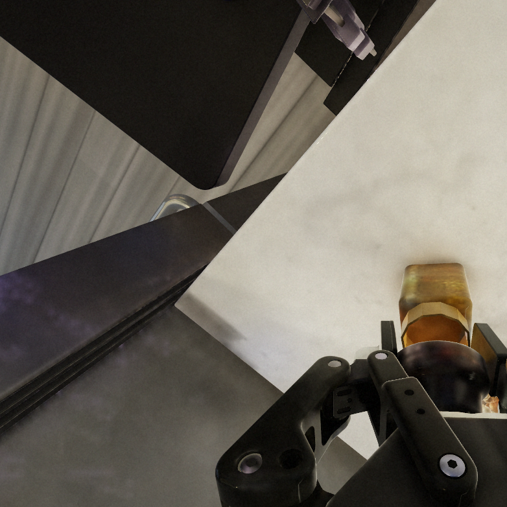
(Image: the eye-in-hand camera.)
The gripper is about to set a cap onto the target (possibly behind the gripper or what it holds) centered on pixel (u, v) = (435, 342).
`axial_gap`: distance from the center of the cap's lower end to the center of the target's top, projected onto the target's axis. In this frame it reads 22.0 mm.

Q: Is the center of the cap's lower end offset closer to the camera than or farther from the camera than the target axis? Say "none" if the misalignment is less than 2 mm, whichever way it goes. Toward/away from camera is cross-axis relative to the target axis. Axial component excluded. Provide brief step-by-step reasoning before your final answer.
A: Leading end at [436, 364], target at [435, 342]
Gap along the axis ≈ 22.0 mm
Pushed straight on, it lands at [435, 338]
Its miss has a component of 4.2 px closer to the camera
Scale that way ≈ 1.42 px/mm
Offset = 4.2 / 1.42 = 3.0 mm
So: Closer

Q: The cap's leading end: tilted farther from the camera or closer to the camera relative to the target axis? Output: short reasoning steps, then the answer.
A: Leading end at [436, 364]
20 mm back along its center line: [439, 402]
If it were straight, that would be at [438, 395]
The difference has a component of 8.1 px farther from the camera
At about 1.59 px/mm, that's 8.1 / 1.59 = 5.1 mm
Its tail end leans asin(5.1 / 20) = 15° that way, so its leading end points closer to the camera
So: Closer

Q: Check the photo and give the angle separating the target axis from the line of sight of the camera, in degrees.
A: 38

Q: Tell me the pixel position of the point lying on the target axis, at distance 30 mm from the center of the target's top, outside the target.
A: [437, 380]
